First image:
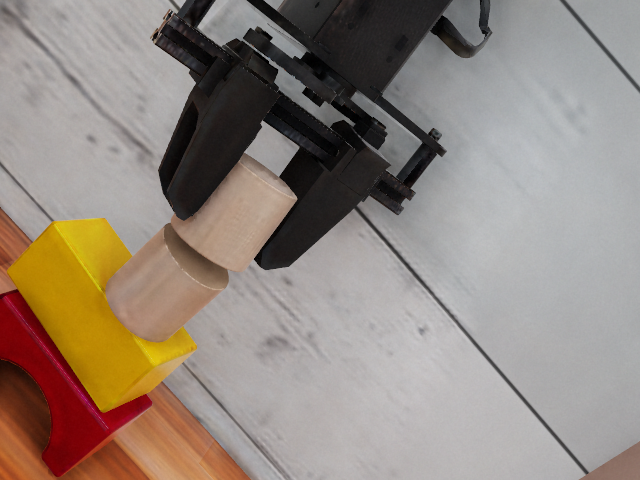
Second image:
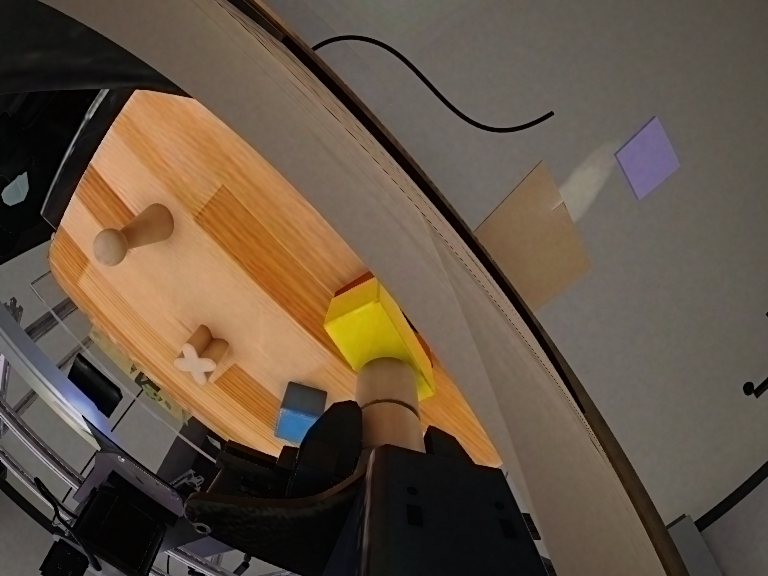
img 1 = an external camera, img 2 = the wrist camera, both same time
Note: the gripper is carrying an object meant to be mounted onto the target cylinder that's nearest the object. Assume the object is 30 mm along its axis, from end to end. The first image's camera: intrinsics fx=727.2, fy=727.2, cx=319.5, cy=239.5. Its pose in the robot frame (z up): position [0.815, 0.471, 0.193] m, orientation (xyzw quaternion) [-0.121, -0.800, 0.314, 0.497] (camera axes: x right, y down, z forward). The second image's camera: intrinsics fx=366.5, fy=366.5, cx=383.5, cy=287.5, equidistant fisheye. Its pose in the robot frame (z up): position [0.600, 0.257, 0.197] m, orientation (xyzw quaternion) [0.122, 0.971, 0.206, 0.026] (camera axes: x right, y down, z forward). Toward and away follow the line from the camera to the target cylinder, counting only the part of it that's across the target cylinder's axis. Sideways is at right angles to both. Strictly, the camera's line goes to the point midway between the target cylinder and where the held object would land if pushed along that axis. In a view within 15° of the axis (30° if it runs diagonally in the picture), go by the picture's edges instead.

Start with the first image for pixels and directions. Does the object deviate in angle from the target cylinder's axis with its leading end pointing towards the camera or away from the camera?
towards
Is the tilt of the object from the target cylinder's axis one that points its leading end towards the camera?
yes
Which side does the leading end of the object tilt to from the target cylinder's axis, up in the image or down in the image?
down
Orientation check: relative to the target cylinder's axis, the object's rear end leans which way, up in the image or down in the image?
up
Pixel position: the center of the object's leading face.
[207, 245]
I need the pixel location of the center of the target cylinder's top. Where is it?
[197, 255]
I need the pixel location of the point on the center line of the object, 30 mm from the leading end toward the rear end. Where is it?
[261, 170]
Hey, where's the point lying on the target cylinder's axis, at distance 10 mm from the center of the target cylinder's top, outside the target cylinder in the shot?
[218, 235]
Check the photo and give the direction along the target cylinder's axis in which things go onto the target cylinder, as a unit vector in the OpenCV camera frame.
[-0.72, 0.62, 0.31]
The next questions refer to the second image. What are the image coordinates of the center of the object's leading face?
[386, 432]
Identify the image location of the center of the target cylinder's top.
[386, 423]
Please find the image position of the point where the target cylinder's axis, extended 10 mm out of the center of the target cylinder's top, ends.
[386, 441]
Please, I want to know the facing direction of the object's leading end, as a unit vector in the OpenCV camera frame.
[0.01, -0.16, 0.99]
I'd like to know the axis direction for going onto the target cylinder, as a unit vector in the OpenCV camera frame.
[0.00, -0.41, 0.91]
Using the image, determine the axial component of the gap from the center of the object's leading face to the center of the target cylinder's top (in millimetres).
5.2 mm
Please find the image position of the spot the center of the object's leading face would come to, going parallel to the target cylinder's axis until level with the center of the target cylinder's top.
[386, 424]
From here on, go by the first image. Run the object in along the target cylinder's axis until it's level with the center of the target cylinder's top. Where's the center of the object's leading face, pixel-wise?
[197, 255]
